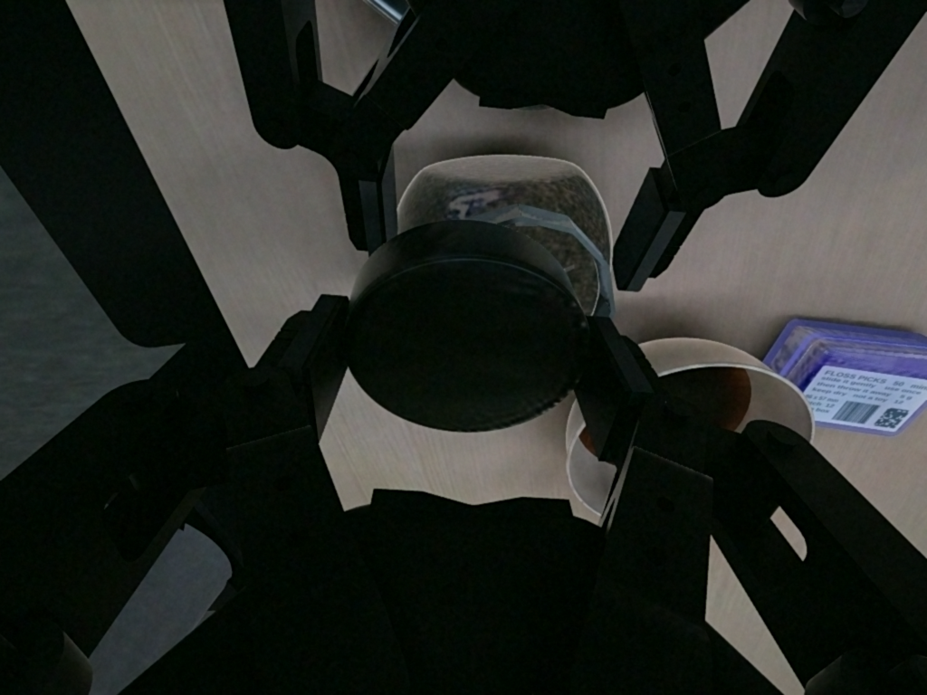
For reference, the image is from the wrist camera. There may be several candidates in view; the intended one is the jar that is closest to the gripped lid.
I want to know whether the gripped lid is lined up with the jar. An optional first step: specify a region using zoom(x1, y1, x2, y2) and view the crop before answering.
zoom(200, 70, 680, 550)
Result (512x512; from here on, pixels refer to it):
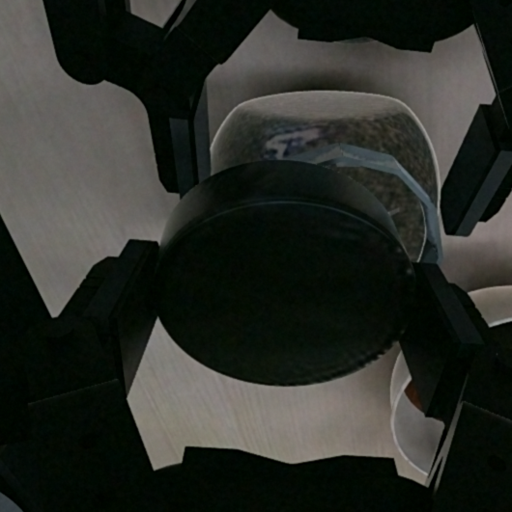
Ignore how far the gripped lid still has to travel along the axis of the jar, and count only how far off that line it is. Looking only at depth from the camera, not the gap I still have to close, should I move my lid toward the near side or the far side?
Toward the far side.
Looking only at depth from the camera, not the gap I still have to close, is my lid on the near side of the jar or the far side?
It's on the near side.
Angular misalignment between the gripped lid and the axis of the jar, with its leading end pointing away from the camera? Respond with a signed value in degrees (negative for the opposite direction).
-10
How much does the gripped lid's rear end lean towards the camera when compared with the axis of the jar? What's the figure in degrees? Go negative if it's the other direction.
-10
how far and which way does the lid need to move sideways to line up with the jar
17.3 mm right
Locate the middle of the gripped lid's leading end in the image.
(280,269)
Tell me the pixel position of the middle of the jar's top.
(339,259)
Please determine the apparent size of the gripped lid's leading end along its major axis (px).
240 px
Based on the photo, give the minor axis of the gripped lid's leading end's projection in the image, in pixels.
186 px
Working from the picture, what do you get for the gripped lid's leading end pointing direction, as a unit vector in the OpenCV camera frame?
[0.02, -0.68, 0.73]
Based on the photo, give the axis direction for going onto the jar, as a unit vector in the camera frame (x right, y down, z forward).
[0.02, -0.55, 0.83]
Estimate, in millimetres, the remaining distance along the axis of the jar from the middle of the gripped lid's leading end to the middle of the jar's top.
7.8 mm
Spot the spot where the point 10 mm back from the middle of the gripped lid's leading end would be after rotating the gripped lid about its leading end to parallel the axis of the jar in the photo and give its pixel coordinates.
(279,287)
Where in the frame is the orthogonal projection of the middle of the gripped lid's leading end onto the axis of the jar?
(341,272)
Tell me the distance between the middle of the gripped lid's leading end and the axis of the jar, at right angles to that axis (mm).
17.5 mm
